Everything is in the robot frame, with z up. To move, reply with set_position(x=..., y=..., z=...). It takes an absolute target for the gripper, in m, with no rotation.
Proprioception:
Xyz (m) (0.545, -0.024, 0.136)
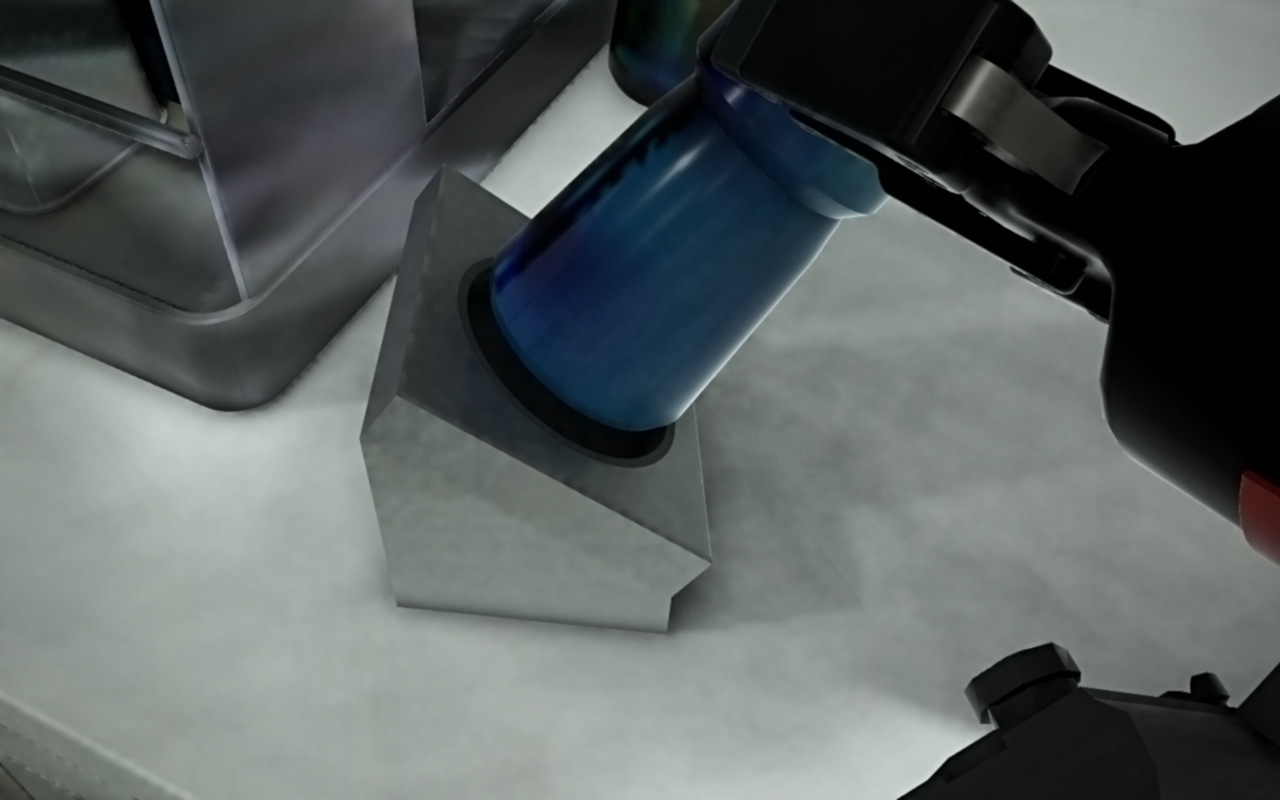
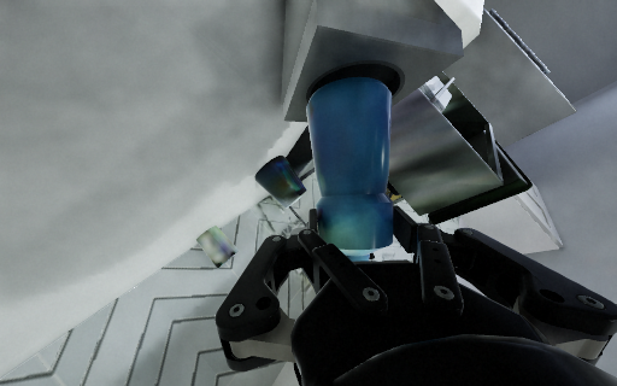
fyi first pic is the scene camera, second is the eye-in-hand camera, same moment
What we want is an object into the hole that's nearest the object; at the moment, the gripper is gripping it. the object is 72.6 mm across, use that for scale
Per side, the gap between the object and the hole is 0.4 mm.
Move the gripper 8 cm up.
set_position(x=0.545, y=-0.024, z=0.216)
